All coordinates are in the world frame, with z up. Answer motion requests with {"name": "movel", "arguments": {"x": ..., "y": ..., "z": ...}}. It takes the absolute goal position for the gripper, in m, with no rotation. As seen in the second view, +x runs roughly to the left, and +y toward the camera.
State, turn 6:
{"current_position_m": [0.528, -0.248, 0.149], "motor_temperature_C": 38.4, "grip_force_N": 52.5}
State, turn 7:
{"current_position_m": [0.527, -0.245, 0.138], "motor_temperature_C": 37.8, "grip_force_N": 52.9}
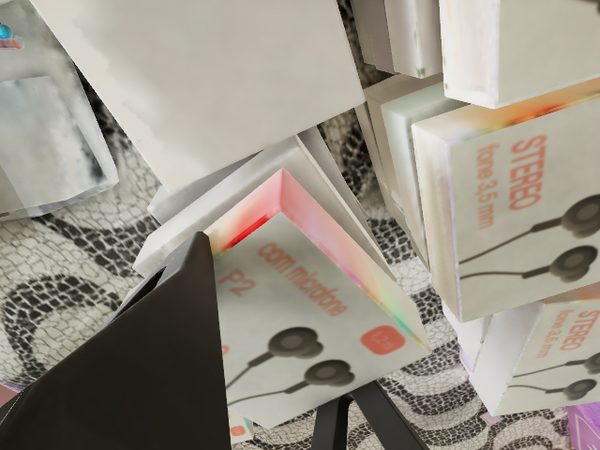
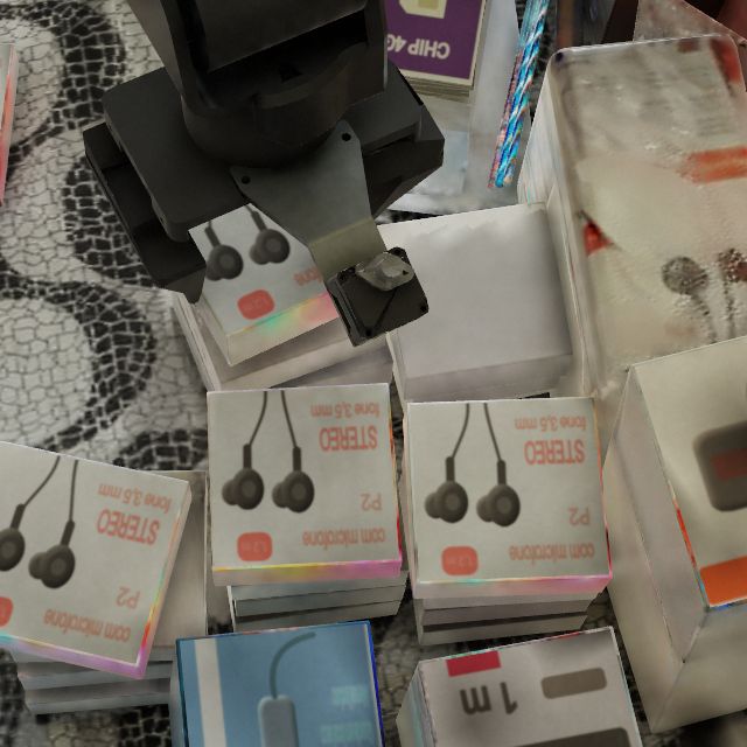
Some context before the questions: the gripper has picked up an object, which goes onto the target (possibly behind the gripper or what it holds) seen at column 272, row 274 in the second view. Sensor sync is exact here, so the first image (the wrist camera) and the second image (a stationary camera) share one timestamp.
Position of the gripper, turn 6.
[0.528, -0.248, 0.149]
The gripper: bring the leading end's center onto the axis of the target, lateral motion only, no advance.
{"name": "movel", "arguments": {"x": 0.527, "y": -0.245, "z": 0.138}}
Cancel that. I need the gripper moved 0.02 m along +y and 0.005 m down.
{"name": "movel", "arguments": {"x": 0.527, "y": -0.225, "z": 0.133}}
